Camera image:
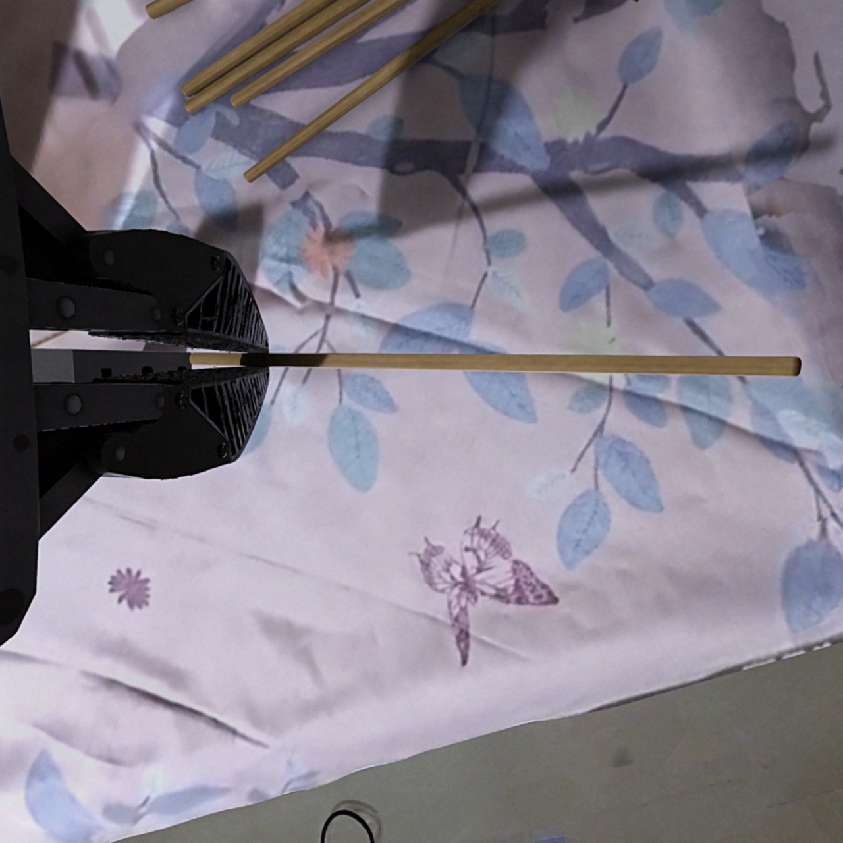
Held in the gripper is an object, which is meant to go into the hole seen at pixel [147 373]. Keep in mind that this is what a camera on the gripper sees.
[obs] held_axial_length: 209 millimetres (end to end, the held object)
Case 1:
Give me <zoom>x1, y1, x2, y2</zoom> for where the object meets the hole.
<zoom>80, 280, 250, 450</zoom>
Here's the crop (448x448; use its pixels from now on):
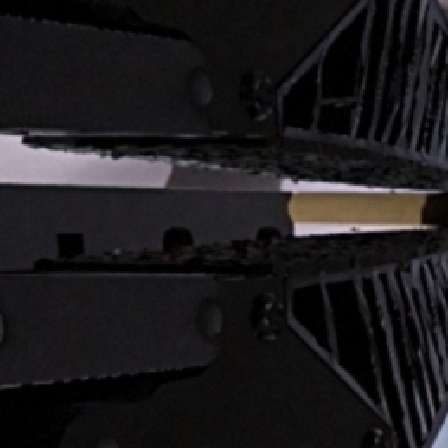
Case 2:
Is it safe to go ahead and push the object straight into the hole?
Not yet. Tilt the object's tail end 3° toward the viewer, pivoting on its leading end. Shift the object 6.3 mm toward the bottom of the picture and 6.5 mm away from the viewer. Then slide it straight in.
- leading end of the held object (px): (296, 208)
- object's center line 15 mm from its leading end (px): (380, 209)
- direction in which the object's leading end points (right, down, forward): [-0.96, -0.04, 0.27]
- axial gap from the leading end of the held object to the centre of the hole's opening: 30.9 mm
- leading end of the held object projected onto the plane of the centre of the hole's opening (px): (143, 205)
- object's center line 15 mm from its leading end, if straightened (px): (376, 210)
